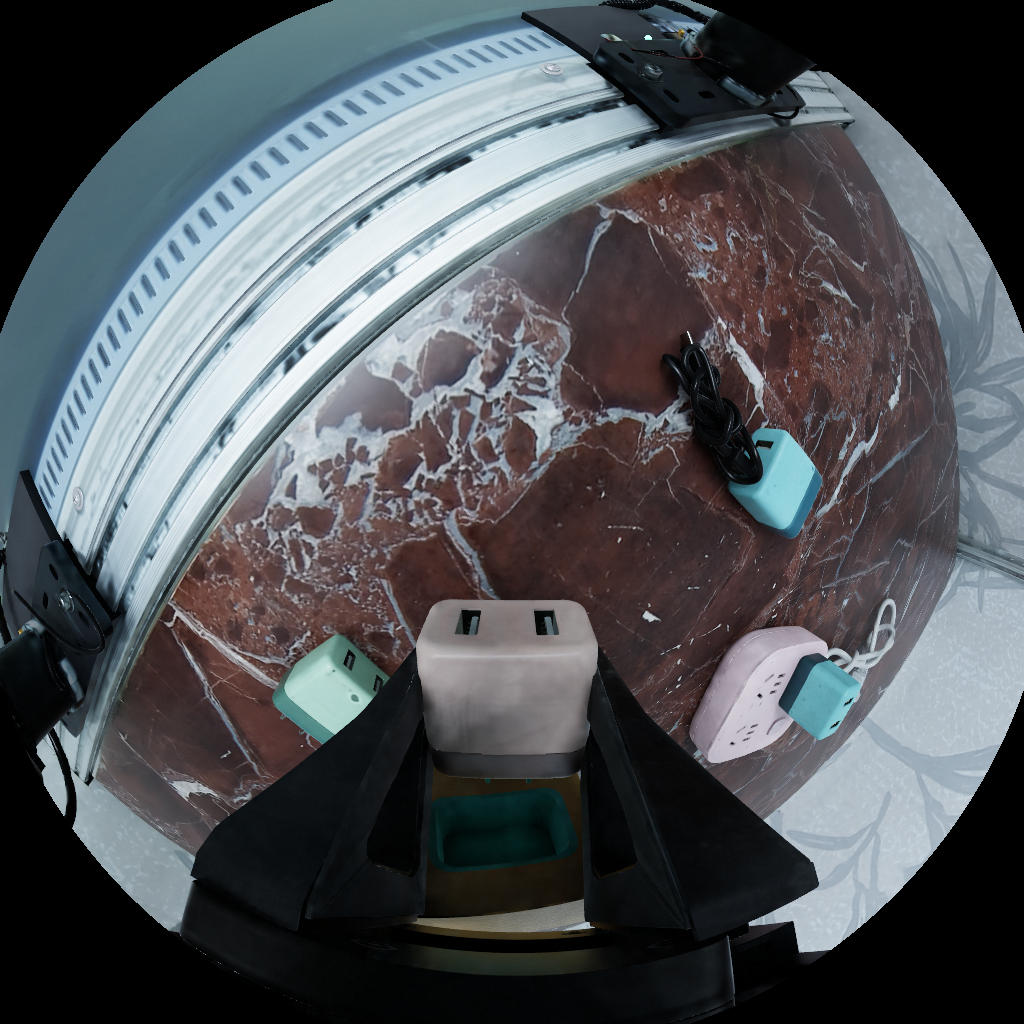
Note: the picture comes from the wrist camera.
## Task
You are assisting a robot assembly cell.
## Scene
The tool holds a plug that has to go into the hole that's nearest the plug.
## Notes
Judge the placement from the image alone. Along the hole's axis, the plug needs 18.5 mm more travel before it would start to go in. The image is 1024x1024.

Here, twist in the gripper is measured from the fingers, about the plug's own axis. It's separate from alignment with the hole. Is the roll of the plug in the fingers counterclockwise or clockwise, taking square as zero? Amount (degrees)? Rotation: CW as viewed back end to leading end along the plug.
counterclockwise, 1°
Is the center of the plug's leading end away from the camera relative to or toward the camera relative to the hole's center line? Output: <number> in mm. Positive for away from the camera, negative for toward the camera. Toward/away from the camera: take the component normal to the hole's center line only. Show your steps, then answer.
Leading end at [508, 777], hole at [500, 828]
Gap along the axis ≈ 18.5 mm
Pushed straight in, it lands at [507, 806]
Its miss has a component of 22.7 px away from the camera
Scale that way ≈ 2.27 px/mm
Offset = 22.7 / 2.27 = 10.0 mm
Final answer: 10.0
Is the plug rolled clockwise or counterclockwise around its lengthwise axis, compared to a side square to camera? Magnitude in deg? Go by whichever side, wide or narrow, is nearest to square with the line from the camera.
clockwise, 1°
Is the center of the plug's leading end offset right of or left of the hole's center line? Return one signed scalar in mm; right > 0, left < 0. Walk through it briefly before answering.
Leading end at [508, 777], hole at [500, 828]
Gap along the axis ≈ 18.5 mm
Pushed straight in, it lands at [507, 806]
Its miss has a component of 6.1 px right
Scale that way ≈ 2.94 px/mm
Offset = 6.1 / 2.94 = 2.1 mm
Final answer: 2.1
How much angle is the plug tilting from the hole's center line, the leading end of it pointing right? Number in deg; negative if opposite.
1
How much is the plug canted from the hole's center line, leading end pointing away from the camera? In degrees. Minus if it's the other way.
0
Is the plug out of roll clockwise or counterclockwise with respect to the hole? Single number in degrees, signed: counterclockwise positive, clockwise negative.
-10
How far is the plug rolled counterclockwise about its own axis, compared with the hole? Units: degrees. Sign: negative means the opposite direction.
-10
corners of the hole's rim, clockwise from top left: [434, 800], [552, 789], [573, 851], [438, 867]
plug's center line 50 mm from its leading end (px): [507, 659]
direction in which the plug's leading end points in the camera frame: [0.00, 0.97, 0.23]
